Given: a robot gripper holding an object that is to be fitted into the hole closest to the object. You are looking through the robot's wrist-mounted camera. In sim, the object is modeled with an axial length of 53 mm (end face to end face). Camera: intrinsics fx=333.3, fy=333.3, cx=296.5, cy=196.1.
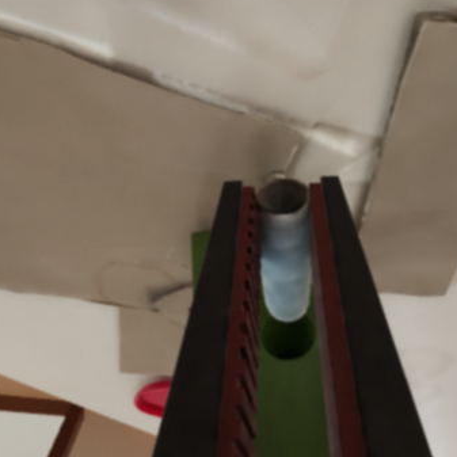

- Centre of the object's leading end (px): (287, 304)
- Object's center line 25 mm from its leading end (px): (286, 262)
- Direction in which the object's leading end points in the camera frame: [0.00, 0.73, 0.68]
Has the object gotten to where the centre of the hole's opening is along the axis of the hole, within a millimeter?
No
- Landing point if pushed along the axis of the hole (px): (289, 337)
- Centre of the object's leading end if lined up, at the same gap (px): (286, 300)
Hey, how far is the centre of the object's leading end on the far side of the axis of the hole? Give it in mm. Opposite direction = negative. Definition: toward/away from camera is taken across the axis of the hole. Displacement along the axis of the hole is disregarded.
-1.7
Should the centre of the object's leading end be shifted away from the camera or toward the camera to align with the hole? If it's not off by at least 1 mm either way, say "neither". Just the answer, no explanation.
Away
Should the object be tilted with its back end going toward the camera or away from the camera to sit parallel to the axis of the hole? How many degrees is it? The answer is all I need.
Away, 6 degrees
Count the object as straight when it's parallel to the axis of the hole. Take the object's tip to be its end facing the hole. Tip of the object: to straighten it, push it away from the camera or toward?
Toward
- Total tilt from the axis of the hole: 6 degrees
